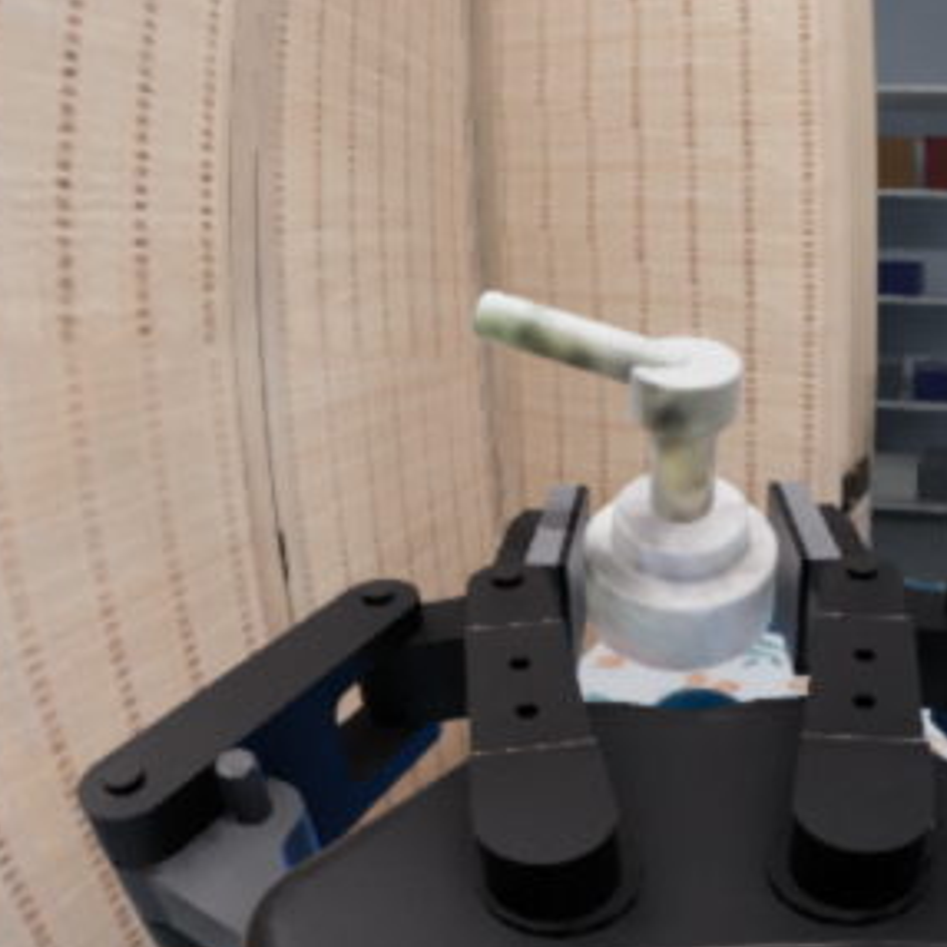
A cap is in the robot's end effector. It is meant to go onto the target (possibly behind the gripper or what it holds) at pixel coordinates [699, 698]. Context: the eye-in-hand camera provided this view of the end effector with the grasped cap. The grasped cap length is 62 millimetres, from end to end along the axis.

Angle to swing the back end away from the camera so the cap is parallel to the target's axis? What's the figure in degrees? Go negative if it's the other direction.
20.1
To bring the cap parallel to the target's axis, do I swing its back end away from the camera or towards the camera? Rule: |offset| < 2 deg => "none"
away
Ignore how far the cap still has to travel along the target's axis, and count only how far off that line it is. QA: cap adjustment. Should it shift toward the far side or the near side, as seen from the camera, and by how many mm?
Near side, 2.6 mm
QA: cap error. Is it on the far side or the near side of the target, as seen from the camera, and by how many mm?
Far side, 2.6 mm
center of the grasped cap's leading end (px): (678, 605)
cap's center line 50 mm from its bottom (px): (685, 376)
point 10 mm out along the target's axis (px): (700, 654)
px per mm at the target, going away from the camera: 2.5
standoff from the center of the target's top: 19.4 mm
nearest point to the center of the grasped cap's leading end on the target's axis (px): (700, 610)
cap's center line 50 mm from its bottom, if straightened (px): (679, 346)
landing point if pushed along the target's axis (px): (678, 691)
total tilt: 20.2 deg
